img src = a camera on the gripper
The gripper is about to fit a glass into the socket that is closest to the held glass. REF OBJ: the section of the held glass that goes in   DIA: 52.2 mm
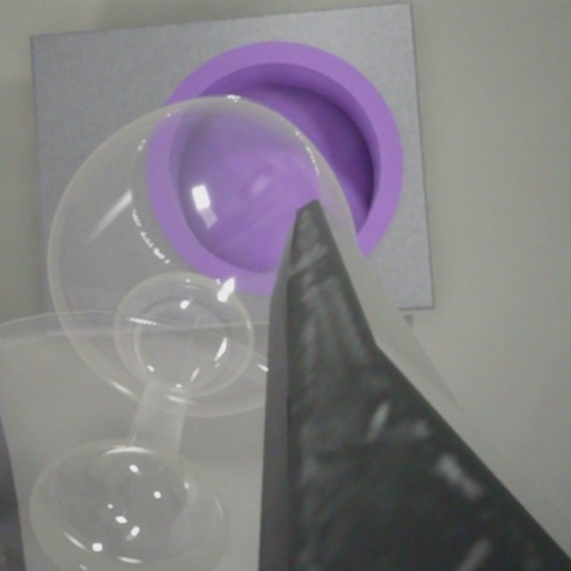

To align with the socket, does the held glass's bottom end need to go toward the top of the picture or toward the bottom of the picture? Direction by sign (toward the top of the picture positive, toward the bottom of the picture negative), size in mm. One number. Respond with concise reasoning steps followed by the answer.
Leading end at (225, 194), socket at (273, 167)
Gap along the axis ≈ 12.9 mm
Pushed straight in, it lands at (229, 203)
Its miss has a component of 35.7 px toward the bottom of the picture
Scale that way ≈ 3.83 px/mm
Offset = 35.7 / 3.83 = 9.3 mm
Answer: 9.3
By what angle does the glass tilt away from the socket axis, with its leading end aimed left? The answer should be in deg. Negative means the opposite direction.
0
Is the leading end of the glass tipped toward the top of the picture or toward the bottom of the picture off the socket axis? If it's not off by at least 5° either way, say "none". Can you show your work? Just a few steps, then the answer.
Leading end at (225, 194)
50 mm back along its center line: (201, 275)
If it were straight, that would be at (199, 140)
The difference has a component of 129.4 px toward the bottom of the picture
At about 5.48 px/mm, that's 129.4 / 5.48 = 23.6 mm
Its rear end leans asin(23.6 / 50) = 28° that way, so its leading end points toward the top of the picture
Answer: up
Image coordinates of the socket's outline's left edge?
(168, 169)
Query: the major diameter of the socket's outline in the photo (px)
213 px
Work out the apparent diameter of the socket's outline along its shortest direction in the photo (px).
209 px
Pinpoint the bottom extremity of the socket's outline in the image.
(274, 273)
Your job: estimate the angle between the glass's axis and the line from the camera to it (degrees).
18°
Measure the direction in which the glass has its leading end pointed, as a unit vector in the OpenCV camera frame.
[0.06, -0.44, 0.90]
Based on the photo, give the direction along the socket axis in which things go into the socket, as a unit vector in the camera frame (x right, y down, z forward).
[0.06, 0.04, 1.00]
